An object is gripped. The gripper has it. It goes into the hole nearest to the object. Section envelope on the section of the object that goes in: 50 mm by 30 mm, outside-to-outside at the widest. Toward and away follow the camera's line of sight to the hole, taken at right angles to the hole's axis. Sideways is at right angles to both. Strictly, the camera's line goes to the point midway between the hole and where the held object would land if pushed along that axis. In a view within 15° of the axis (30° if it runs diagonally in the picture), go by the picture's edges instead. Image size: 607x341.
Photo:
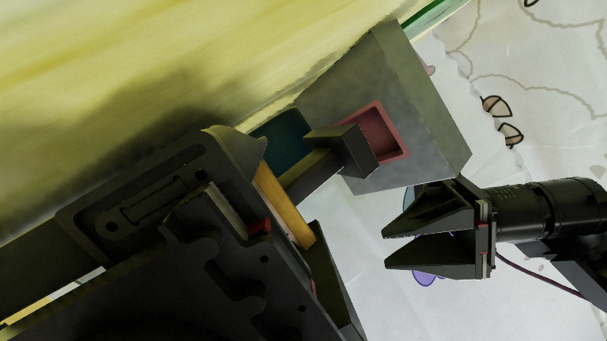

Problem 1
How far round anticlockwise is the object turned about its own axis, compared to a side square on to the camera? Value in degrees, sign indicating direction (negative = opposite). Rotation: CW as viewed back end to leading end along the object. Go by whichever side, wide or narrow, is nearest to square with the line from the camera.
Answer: -21
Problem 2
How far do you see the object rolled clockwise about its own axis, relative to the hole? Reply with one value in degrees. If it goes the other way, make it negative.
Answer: 11
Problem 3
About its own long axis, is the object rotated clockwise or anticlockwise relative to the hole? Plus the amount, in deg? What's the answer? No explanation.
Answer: 11 degrees clockwise
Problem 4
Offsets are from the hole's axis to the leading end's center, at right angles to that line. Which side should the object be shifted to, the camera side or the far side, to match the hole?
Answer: The far side, 6.1 mm.
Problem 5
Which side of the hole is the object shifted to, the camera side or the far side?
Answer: The camera side, 6.1 mm.
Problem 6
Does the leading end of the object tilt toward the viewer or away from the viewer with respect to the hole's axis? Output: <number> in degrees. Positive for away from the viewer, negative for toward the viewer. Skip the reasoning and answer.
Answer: -14
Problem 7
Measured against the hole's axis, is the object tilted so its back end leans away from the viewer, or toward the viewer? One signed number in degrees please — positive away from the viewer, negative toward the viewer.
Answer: 14
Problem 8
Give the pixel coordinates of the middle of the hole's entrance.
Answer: [359, 143]
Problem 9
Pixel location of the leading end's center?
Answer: [345, 144]
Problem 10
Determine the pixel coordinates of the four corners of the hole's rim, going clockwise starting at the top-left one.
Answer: [323, 134], [375, 105], [404, 154], [347, 171]
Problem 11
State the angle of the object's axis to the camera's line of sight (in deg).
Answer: 62
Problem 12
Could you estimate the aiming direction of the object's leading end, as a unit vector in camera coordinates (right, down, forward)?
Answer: [0.75, -0.59, 0.30]
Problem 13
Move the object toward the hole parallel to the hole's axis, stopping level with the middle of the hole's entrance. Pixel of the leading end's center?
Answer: [359, 133]
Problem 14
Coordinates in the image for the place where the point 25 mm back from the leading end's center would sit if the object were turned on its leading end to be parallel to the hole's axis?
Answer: [320, 164]
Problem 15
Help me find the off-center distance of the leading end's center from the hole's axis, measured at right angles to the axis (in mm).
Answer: 8.1
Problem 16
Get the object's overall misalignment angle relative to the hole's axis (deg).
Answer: 14
